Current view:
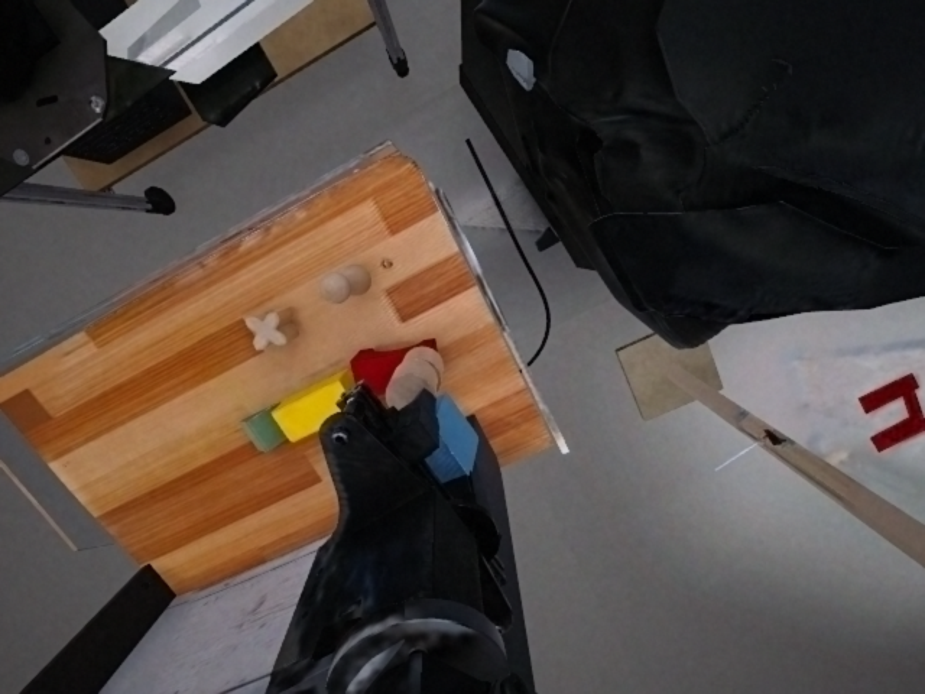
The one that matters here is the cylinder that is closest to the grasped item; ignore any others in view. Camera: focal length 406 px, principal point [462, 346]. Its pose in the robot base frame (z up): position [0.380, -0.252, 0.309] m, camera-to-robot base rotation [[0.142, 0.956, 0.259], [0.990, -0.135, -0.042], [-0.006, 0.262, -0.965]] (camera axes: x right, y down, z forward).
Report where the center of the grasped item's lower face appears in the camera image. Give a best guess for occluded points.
[438, 425]

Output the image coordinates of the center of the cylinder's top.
[409, 397]

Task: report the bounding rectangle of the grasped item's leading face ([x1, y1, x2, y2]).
[399, 390, 479, 457]

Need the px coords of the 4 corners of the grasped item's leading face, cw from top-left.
[399, 413], [446, 390], [479, 437], [431, 457]

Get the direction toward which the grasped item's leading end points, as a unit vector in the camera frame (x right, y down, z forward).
[0.16, -0.41, 0.90]

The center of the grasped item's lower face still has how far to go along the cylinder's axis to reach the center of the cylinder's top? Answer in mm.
33 mm

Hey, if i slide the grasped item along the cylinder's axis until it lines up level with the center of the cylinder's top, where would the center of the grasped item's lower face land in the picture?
[442, 399]

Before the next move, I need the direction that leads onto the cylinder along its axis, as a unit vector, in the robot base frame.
[0.00, 0.00, -1.00]

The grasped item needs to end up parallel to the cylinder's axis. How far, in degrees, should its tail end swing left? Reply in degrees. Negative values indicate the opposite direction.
-7

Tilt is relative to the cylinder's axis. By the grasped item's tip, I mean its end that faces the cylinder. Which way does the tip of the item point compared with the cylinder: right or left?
Right

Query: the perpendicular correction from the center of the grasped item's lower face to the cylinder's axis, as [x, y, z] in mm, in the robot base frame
[-4.1, -18.3, 0.0]

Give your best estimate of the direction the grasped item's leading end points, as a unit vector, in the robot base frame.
[-0.14, 0.18, -0.97]

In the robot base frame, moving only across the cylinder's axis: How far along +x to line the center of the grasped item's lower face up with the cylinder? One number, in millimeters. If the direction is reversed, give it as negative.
-4

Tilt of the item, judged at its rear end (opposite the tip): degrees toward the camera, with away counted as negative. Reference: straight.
-11°
